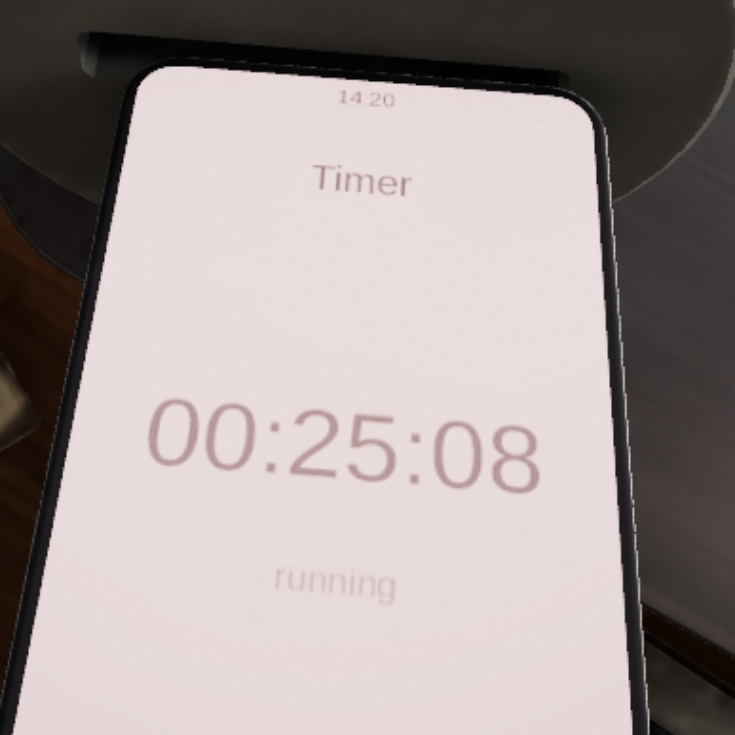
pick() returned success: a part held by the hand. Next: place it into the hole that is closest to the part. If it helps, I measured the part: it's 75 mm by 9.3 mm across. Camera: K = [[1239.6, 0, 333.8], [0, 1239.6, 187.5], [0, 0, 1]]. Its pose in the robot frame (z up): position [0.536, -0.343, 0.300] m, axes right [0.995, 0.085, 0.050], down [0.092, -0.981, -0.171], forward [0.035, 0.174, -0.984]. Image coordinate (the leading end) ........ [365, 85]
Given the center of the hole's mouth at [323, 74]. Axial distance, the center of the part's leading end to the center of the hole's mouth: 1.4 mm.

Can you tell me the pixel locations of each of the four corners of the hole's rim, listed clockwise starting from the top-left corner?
[74, 29], [574, 71], [557, 116], [83, 77]

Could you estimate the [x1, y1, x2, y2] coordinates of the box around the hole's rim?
[74, 29, 574, 116]

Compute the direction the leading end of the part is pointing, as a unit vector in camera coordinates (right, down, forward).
[0.06, -0.83, 0.55]

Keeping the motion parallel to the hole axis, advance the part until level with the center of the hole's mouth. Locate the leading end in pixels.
[366, 78]

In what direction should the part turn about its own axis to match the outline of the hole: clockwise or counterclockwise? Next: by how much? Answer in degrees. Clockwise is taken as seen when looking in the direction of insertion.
Clockwise, 1°

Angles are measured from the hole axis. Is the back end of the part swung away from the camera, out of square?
No

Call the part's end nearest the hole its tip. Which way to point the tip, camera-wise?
Toward the camera.

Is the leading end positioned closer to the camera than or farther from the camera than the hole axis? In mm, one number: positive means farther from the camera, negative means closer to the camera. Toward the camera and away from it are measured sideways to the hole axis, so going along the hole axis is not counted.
0

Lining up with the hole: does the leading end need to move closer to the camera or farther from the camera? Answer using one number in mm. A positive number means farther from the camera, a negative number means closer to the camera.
0

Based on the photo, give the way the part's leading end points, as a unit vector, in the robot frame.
[0.01, 0.92, -0.40]

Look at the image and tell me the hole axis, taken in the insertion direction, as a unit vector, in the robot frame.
[0.00, 0.93, -0.36]

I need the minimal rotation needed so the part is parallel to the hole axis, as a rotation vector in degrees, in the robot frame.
[3, 0, 0]

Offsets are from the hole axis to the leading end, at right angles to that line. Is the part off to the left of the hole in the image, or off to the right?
It's off to the right.

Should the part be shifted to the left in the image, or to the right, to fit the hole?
It should be shifted to the left.
